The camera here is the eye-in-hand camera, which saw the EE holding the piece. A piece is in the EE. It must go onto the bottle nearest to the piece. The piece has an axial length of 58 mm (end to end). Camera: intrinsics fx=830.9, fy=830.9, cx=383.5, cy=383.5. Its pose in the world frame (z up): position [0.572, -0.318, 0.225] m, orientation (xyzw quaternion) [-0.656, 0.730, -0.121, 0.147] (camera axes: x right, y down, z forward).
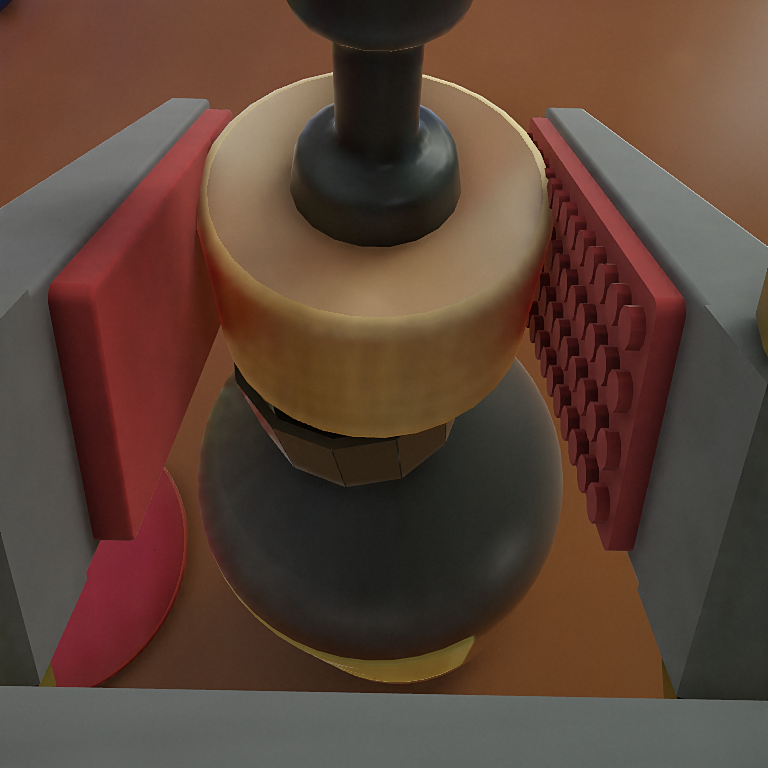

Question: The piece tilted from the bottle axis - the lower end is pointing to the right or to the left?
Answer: left

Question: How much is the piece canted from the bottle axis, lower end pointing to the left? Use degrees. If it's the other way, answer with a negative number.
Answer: 6

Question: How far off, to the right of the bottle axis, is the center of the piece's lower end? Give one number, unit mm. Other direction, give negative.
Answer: 4

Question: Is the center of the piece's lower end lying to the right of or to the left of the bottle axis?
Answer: right

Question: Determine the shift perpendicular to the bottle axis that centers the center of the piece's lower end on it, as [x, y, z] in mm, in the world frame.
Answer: [0.1, 3.9, 0.0]

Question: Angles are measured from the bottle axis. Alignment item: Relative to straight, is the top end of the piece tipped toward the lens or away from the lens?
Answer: The top end is tipped 9° away from the lens.

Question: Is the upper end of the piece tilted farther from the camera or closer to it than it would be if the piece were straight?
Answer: farther

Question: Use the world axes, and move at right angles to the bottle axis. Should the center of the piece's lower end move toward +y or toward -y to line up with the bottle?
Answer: +y
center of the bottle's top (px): (347, 335)
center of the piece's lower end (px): (373, 310)
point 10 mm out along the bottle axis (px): (339, 300)
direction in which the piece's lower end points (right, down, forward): [-0.02, 0.52, 0.85]
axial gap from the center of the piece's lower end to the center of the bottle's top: 7 mm
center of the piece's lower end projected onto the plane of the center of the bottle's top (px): (376, 332)
